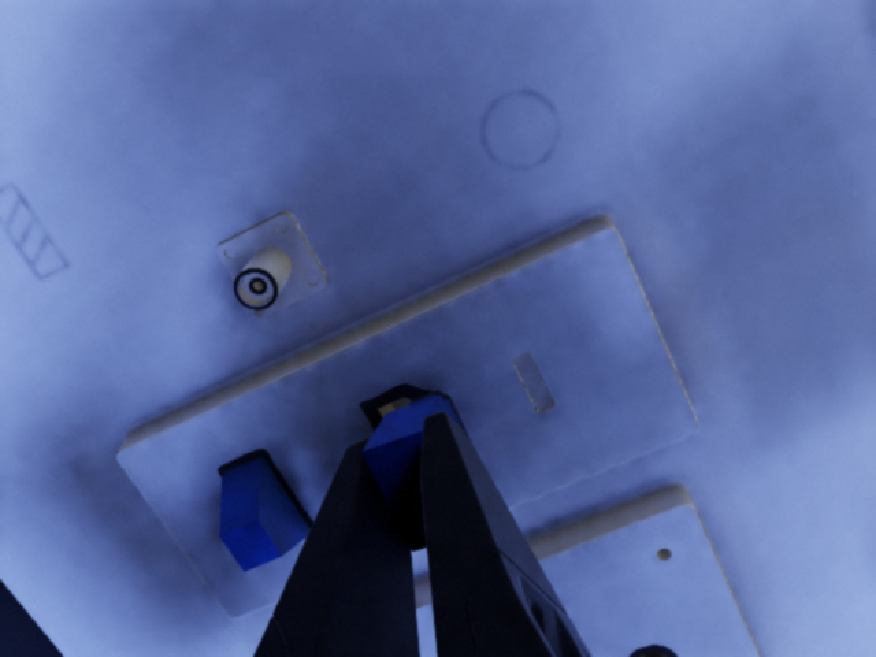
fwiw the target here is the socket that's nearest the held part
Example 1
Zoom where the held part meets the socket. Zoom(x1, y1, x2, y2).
zoom(330, 320, 600, 590)
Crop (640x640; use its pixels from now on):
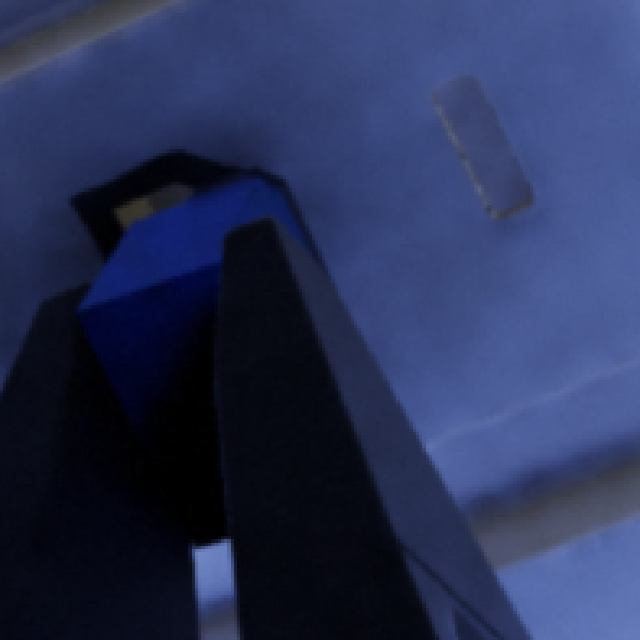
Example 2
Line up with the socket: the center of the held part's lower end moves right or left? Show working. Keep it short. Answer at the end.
Leading end at [274, 257], socket at [205, 275]
Gap along the axis ≈ 4.4 mm
Pushed straight in, it lands at [274, 234]
Its miss has a component of 66.9 px right
Scale that way ≈ 11.2 px/mm
Offset = 66.9 / 11.2 = 6.0 mm
Final answer: left
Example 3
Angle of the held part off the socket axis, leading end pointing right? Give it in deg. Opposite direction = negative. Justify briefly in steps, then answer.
Leading end at [274, 257]
20 mm back along its center line: [224, 367]
If it were straight, that would be at [273, 381]
The difference has a component of 49.1 px left
At about 12.97 px/mm, that's 49.1 / 12.97 = 3.8 mm
Its tail end leans asin(3.8 / 20) = 11° that way, so its leading end points right
Final answer: +11
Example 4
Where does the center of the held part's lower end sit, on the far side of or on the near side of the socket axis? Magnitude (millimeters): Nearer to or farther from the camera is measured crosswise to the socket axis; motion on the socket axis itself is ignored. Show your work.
Leading end at [274, 257], socket at [205, 275]
Gap along the axis ≈ 4.4 mm
Pushed straight in, it lands at [274, 234]
Its miss has a component of 44.7 px to the near side
Scale that way ≈ 9.94 px/mm
Offset = 44.7 / 9.94 = 4.5 mm
Final answer: near side, 4.5 mm
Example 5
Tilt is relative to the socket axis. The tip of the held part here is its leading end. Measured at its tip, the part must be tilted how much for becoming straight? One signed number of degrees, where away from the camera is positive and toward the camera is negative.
-3°
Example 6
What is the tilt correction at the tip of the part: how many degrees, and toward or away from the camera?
3° toward the camera
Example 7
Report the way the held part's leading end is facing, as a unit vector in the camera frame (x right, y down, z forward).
[0.20, -0.31, 0.93]
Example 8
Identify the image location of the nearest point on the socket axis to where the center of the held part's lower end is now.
[203, 300]
